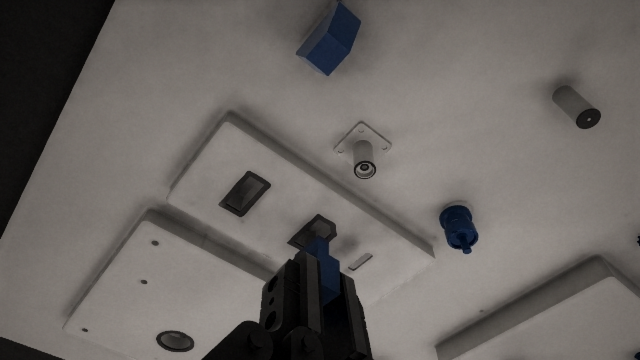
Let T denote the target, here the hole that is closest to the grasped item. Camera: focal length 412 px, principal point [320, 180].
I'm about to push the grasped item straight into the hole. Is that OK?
Yes. It's lined up and straight, so guide it straight in.
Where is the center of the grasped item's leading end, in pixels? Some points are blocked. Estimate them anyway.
[313, 249]
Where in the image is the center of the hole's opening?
[314, 236]
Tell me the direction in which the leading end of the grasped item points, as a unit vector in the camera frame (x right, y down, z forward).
[0.02, -0.62, 0.79]
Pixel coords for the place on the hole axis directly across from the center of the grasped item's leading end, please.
[313, 249]
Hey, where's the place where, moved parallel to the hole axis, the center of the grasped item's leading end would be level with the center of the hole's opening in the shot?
[313, 236]
